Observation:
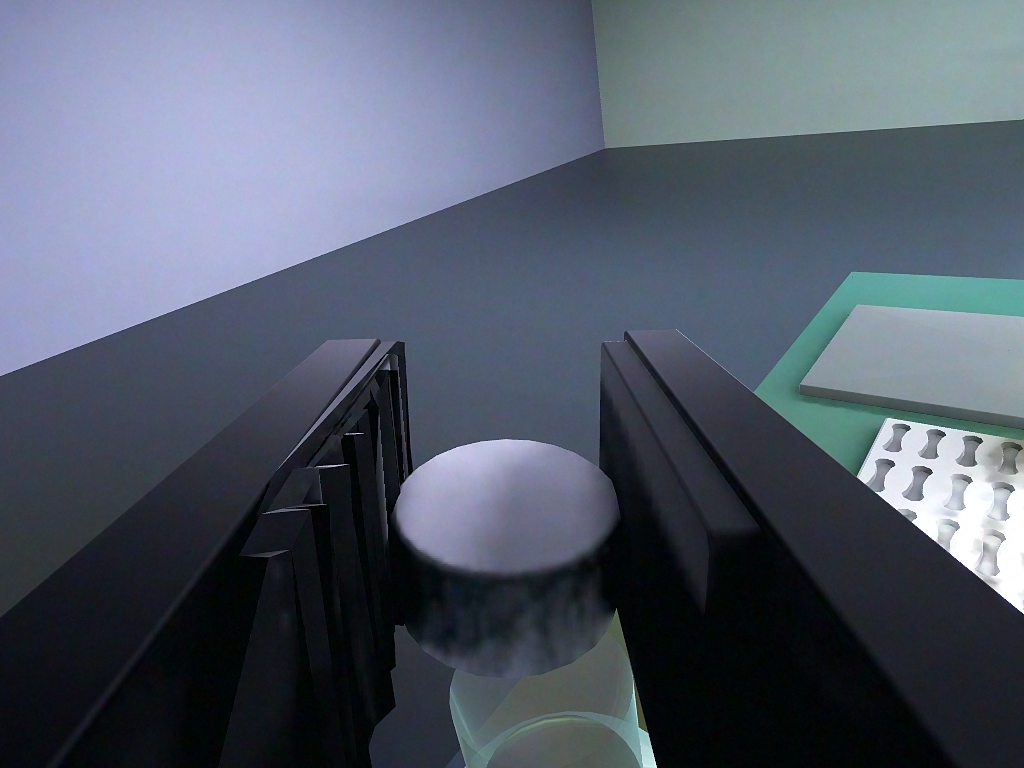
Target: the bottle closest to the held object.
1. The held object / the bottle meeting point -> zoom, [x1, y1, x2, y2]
[300, 298, 770, 768]
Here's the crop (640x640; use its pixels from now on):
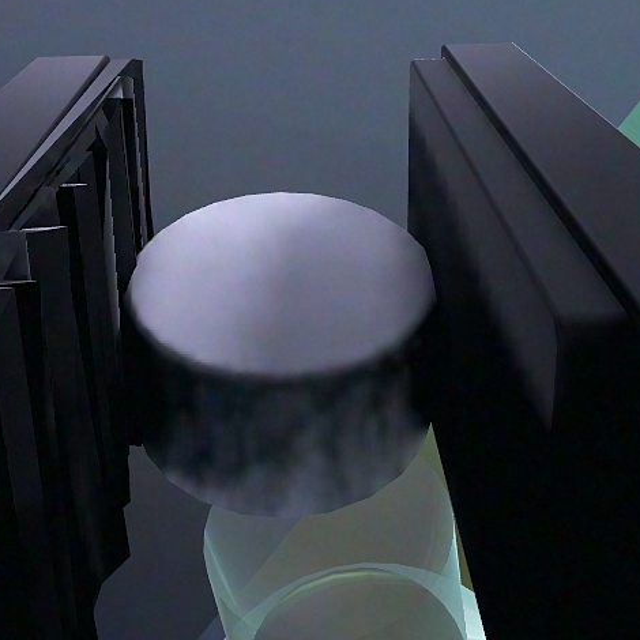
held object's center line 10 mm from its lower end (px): [281, 309]
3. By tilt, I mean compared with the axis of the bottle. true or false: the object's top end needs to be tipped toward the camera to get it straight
false
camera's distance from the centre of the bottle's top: 8.7 cm
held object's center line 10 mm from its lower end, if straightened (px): [264, 309]
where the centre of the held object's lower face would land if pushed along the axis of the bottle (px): [303, 497]
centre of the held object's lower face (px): [284, 403]
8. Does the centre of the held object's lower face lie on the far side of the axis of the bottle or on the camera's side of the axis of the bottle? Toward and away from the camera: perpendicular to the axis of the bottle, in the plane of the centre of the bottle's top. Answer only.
far side
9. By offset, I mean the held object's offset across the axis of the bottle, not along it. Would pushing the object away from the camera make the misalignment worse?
Yes
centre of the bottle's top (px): [326, 522]
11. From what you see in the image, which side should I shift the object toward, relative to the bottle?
The right
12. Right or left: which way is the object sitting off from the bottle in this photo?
left
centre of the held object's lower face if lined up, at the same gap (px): [307, 426]
